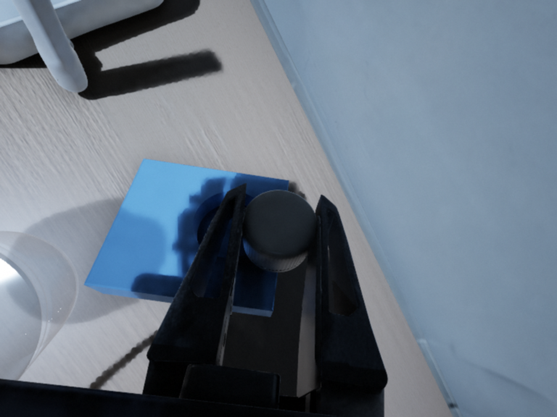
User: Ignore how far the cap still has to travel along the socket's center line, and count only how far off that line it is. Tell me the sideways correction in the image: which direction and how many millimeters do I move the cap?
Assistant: Left, 20.9 mm

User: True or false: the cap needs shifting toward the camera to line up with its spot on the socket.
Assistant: False

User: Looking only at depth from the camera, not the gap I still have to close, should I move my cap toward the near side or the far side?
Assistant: Toward the far side.

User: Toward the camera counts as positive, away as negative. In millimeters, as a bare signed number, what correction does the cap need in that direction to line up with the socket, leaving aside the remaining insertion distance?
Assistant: -9.1
